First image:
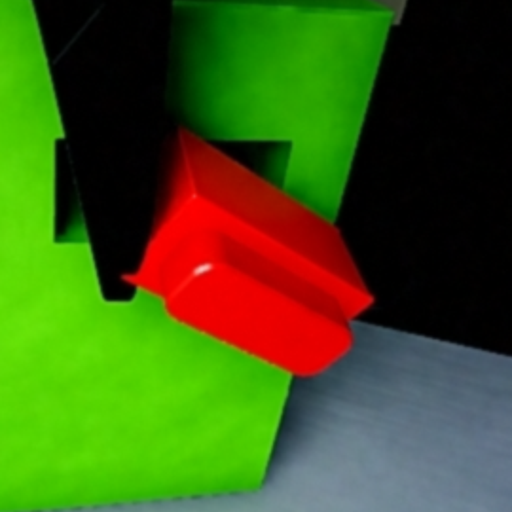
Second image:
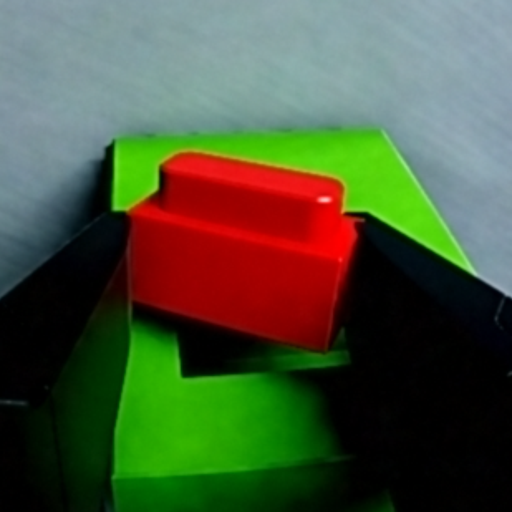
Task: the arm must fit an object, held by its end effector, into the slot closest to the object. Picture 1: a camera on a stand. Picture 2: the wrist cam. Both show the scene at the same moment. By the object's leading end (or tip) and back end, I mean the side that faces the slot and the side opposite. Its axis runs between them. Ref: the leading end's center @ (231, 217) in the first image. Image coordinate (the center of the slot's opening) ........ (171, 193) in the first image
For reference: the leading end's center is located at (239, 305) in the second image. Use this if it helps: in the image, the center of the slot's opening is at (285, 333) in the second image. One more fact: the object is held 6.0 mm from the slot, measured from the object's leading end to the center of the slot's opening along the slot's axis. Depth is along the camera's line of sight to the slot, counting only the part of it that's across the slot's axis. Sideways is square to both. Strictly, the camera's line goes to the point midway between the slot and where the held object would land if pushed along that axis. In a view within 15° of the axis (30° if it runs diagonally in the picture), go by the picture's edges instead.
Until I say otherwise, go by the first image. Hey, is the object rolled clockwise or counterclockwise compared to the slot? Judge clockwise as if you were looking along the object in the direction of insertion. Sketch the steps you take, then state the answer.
Across its leading end, its midline runs from (198, 251) to (267, 180)
Matched to the slot, that would run from (221, 256) to (242, 173)
So it's rolled about 31° clockwise
Answer: clockwise
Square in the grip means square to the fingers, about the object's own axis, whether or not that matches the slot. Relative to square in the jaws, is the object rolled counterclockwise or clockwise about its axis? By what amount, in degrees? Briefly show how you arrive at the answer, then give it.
Across its leading end, its midline runs from (198, 251) to (267, 180)
Square in the fingers, that would run from (218, 256) to (245, 173)
So it's rolled about 28° clockwise
Answer: clockwise, 28°
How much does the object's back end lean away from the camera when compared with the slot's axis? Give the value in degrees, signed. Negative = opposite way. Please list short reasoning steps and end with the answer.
Leading end at (231, 217)
20 mm back along its center line: (264, 317)
If it were straight, that would be at (277, 296)
The difference has a component of 14.7 px away from the camera
At about 6.16 px/mm, that's 14.7 / 6.16 = 2.4 mm
Its back end leans asin(2.4 / 20) = 7° that way, so its leading end points towards the camera
Answer: 7
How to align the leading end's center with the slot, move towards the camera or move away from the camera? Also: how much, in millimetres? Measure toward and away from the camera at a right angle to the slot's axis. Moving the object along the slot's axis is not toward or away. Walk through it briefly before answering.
The first image: leading end at (231, 217), slot at (171, 193)
The second image: leading end at (239, 305), slot at (285, 333)
Let g be the gap along the axis, d the offset away from the first image's camera, and s the offset to the right in the first image
s ≈ 5.9 mm
In the first image it looks 6.8 mm out along the axis: 0.49 g + 0.87 d - 0.05 s = 6.8
In the second image it looks 3.7 mm out along the axis: 0.74 g + 0.46 d - 0.5 s = 3.7
Solving: g = 6.0 mm, d = 4.8 mm
Answer: towards, 4.8 mm
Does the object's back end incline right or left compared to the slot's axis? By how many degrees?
left, 7°
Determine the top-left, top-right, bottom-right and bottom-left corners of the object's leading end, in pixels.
(176, 121), (343, 230), (273, 292), (108, 203)
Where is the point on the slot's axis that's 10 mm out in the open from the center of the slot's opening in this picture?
(187, 226)
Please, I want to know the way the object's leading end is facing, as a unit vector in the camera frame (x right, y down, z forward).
[-0.13, -0.74, 0.66]
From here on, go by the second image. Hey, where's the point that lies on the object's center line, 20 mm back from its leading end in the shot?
(247, 184)
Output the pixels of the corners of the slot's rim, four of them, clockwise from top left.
(174, 307), (373, 293), (401, 359), (181, 377)
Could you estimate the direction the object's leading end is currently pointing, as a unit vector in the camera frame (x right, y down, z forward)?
[-0.02, 0.94, 0.34]
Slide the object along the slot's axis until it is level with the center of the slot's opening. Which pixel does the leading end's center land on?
(237, 333)
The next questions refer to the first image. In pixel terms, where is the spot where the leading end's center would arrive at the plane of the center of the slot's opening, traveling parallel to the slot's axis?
(220, 198)
